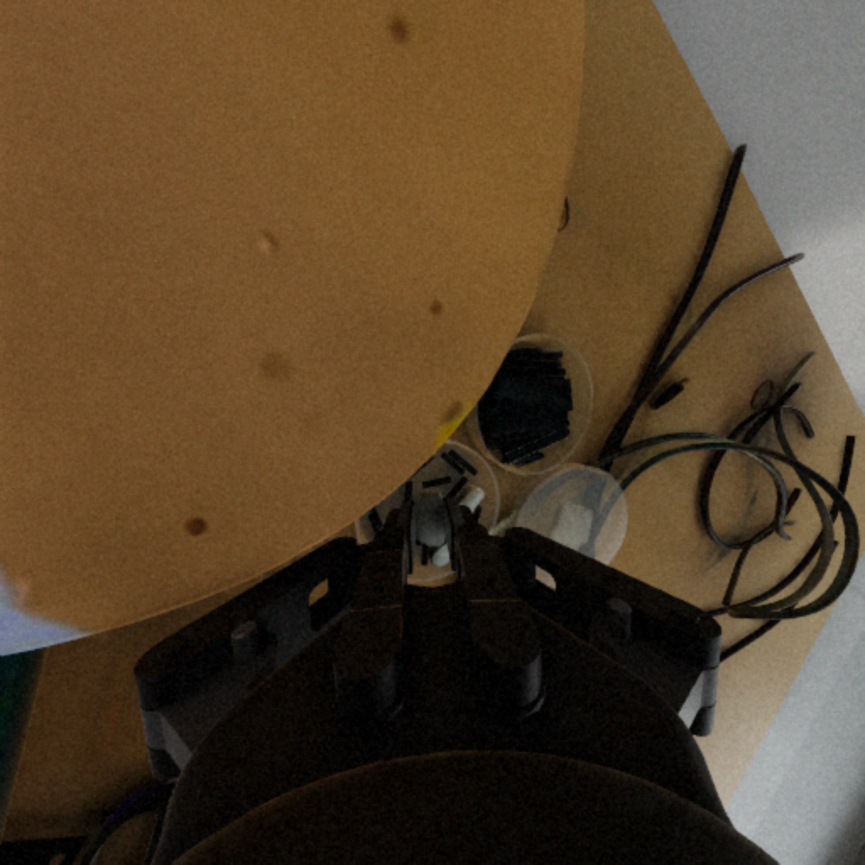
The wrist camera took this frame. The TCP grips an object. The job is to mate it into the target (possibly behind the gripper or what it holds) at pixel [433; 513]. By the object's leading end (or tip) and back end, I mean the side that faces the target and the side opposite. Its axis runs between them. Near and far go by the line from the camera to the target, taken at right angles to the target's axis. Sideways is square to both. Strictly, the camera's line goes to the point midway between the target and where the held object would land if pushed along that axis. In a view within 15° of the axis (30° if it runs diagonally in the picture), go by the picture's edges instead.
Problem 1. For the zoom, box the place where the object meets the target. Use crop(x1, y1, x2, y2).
crop(270, 350, 550, 630)
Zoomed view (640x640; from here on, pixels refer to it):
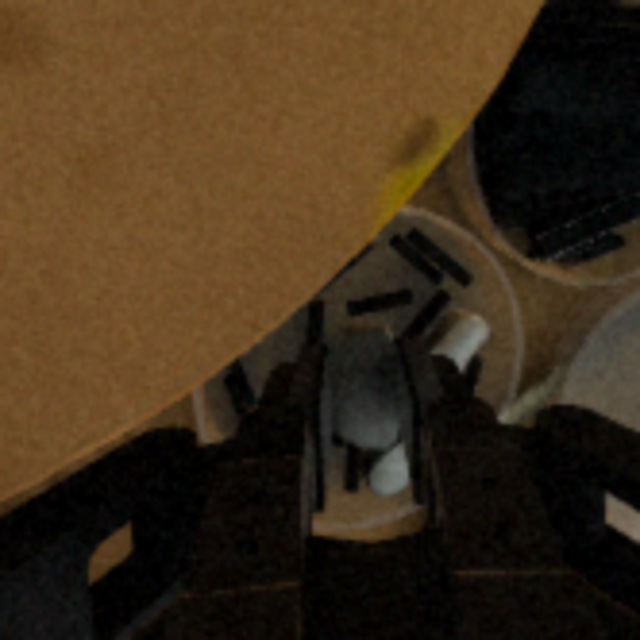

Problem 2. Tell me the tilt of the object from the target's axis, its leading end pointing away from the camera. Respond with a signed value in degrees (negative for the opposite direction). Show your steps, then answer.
Leading end at [362, 378]
10 mm back along its center line: [363, 395]
If it were straight, that would be at [374, 398]
The difference has a component of 7.6 px closer to the camera
At about 3.58 px/mm, that's 7.6 / 3.58 = 2.1 mm
Its back end leans asin(2.1 / 10) = 12° that way, so its leading end points farther from the camera
Answer: +12

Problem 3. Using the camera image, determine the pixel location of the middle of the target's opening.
[373, 374]

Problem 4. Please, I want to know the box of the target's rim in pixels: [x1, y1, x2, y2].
[201, 213, 518, 525]

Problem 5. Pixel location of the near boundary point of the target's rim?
[286, 242]

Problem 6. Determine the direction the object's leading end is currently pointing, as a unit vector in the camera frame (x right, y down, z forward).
[-0.03, -0.09, 1.00]

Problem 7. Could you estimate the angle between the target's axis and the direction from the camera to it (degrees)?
32

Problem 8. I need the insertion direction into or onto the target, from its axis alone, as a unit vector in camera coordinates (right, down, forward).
[-0.31, -0.16, 0.94]

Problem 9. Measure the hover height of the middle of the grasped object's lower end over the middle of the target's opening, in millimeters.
3.4

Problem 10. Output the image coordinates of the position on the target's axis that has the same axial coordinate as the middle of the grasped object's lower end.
[377, 380]

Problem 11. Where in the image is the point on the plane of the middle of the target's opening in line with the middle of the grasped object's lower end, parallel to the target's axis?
[359, 373]
